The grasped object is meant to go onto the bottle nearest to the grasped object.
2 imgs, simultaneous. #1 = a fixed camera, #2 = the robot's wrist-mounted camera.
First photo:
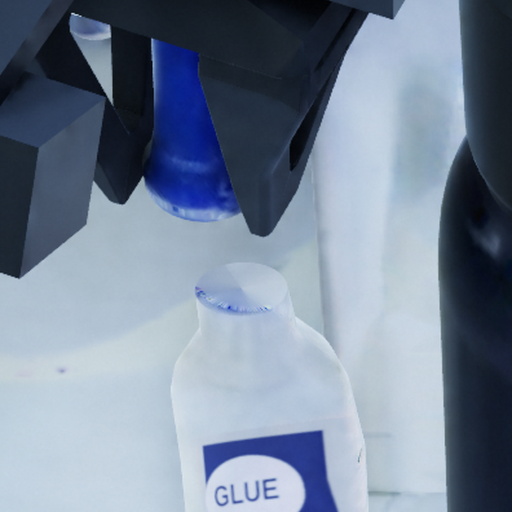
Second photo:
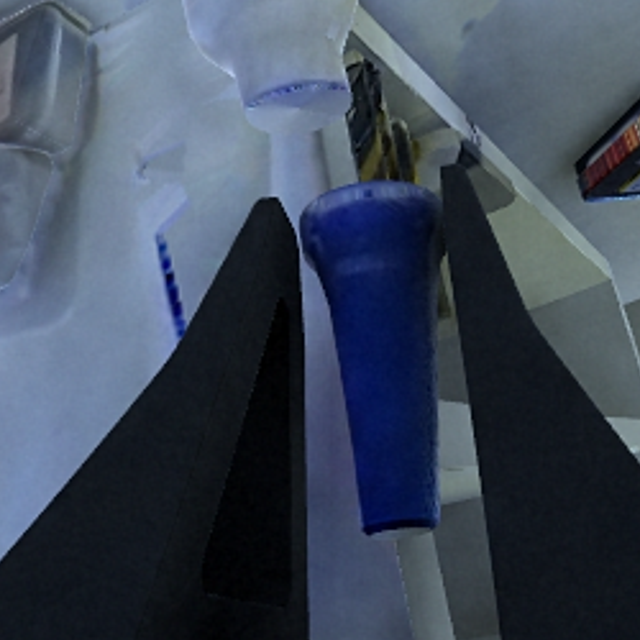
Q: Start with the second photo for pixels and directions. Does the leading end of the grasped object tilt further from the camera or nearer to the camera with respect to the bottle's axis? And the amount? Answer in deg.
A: 10° further

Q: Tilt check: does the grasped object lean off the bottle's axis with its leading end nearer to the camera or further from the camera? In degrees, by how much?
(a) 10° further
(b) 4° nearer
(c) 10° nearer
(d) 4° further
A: a

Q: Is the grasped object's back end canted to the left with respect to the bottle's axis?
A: Yes

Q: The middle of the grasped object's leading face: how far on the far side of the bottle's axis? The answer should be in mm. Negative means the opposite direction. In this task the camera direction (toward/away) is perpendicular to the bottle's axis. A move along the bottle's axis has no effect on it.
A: 3.2

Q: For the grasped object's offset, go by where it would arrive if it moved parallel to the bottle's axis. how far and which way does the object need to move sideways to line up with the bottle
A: 8.6 mm left
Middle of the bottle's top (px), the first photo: (241, 288)
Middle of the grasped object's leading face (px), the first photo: (204, 181)
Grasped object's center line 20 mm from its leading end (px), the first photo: (194, 106)
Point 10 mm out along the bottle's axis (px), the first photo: (238, 246)
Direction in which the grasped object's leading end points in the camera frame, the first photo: [0.03, 0.67, 0.74]
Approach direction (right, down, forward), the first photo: [0.02, 0.80, 0.60]
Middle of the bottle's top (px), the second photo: (298, 108)
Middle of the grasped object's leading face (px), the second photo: (372, 218)
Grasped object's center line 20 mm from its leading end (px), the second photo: (385, 334)
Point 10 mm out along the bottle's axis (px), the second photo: (306, 161)
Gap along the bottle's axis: 20.2 mm
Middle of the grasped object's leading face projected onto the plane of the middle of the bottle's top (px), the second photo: (351, 110)
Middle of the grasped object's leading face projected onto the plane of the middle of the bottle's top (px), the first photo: (211, 267)

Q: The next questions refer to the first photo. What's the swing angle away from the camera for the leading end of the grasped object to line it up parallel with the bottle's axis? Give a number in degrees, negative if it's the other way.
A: -11

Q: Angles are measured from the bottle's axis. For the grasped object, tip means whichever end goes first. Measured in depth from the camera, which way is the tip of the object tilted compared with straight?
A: Away from the camera
